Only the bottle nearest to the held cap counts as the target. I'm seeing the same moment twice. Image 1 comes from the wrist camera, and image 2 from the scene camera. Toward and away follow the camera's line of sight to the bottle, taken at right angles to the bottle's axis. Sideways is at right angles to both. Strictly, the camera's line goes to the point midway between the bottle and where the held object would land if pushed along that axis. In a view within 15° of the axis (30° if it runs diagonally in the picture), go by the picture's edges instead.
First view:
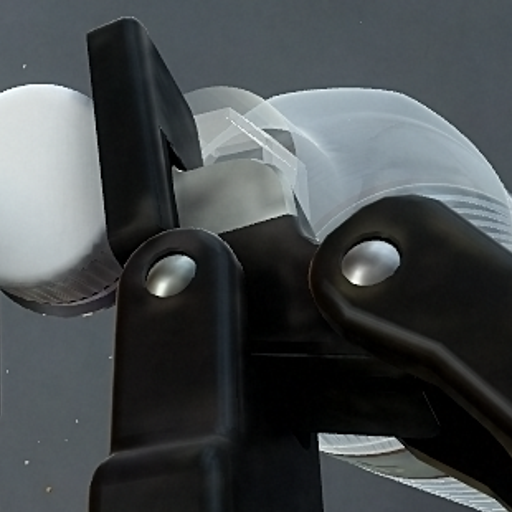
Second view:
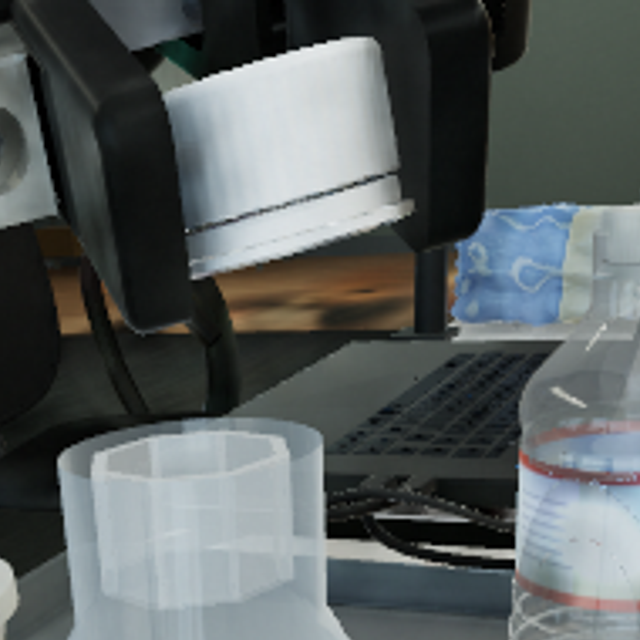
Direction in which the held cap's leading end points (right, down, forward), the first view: [0.39, 0.25, 0.89]
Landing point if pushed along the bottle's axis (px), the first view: (138, 249)
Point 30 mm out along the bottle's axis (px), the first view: (98, 104)
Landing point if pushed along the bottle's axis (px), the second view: (287, 427)
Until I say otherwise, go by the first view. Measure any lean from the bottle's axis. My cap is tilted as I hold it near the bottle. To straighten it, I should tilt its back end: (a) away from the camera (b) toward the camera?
a
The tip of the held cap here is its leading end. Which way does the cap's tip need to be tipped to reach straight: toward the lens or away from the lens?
Toward the lens, by 10°.
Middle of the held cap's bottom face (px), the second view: (282, 250)
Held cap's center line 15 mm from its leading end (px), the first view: (29, 185)
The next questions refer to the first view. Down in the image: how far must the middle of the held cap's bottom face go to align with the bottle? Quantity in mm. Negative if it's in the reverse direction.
-13.4
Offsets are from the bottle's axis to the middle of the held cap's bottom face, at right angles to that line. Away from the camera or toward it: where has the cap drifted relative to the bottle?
Away from it
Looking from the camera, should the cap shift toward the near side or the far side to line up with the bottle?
Near side
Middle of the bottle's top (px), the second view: (189, 454)
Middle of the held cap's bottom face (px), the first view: (74, 214)
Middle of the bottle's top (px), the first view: (206, 179)
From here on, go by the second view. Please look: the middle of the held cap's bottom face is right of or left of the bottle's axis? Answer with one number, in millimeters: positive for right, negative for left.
10.5
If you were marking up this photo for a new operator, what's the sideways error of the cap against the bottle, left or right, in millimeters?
Right, 10.5 mm
